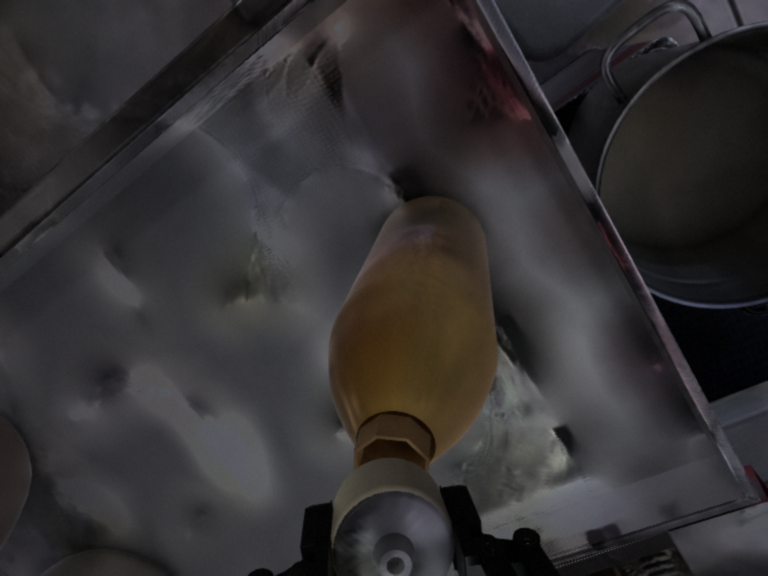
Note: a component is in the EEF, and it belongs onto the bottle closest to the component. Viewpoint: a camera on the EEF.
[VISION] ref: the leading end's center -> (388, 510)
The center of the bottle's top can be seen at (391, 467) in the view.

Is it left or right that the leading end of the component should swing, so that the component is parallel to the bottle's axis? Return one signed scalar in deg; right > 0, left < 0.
7

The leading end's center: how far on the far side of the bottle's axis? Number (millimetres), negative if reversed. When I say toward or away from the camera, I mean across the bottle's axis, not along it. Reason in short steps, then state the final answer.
Leading end at (388, 510), bottle at (391, 467)
Gap along the axis ≈ 26.5 mm
Pushed straight on, it lands at (397, 455)
Its miss has a component of 12.8 px closer to the camera
Scale that way ≈ 2.01 px/mm
Offset = 12.8 / 2.01 = 6.4 mm
=> -6.4

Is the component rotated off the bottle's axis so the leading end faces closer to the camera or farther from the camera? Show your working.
If it were straight, the component would be seen about 48° from end-on
It's seen about 26° from end-on
Its tail end leans 48 - 26 = 22° closer to the camera, so its leading end points farther from the camera
=> Farther

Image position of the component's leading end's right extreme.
(442, 517)

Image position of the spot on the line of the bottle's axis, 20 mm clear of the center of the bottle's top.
(384, 508)

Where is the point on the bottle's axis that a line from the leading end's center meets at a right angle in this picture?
(381, 523)
